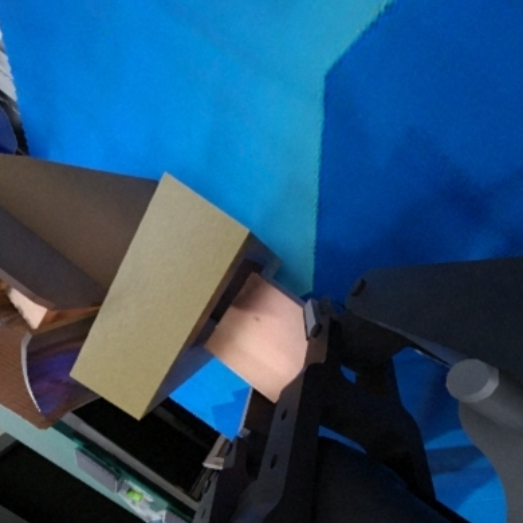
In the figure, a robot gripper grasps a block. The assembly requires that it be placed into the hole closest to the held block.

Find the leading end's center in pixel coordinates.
(243, 308)
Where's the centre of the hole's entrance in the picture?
(233, 301)
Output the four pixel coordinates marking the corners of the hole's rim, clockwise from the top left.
(244, 257), (265, 265), (226, 328), (189, 350)
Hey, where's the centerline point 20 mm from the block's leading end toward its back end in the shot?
(268, 327)
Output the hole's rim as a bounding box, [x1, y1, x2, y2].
[189, 257, 265, 350]
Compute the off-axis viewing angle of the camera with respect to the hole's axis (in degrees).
77.9
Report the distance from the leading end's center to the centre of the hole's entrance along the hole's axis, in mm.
5.1
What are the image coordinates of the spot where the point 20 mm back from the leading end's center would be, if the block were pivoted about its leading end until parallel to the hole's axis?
(269, 326)
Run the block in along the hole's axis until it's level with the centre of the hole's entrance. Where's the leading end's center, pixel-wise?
(236, 303)
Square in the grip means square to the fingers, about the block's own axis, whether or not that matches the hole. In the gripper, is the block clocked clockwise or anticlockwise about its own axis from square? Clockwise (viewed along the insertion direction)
Clockwise
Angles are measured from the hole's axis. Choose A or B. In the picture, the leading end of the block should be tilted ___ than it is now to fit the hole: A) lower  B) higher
A
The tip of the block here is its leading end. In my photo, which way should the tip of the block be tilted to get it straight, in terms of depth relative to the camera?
Toward the camera
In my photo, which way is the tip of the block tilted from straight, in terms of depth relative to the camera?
Away from the camera
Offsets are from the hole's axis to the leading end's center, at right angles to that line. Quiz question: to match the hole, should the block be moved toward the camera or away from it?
Toward it
